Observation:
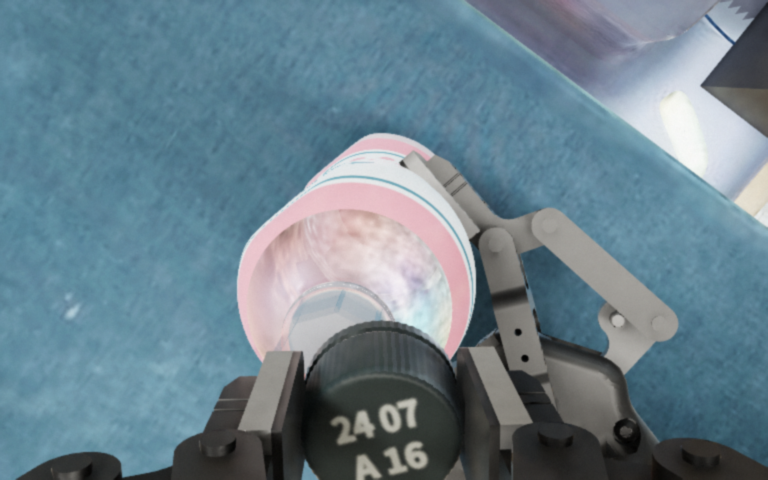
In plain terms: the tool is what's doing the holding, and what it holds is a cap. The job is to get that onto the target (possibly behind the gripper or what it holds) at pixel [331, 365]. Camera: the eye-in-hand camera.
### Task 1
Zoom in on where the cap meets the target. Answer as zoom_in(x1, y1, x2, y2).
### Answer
zoom_in(200, 130, 550, 480)
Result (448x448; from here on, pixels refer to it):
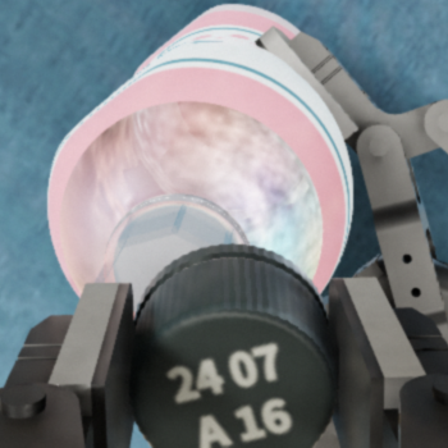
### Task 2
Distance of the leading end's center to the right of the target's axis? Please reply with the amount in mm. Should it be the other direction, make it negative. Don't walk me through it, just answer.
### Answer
11.0
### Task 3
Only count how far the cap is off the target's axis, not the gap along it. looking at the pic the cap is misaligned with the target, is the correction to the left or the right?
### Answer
to the left
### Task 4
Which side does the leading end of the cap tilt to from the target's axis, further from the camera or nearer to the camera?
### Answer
nearer
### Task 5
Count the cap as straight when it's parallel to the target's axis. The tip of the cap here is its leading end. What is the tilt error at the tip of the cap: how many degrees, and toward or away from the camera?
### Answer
7° toward the camera
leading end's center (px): (231, 330)
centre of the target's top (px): (167, 301)
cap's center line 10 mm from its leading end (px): (232, 365)
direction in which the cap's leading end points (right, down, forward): [-0.03, -0.35, 0.94]
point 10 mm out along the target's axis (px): (160, 324)
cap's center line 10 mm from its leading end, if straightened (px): (227, 356)
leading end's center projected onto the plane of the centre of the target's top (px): (232, 318)
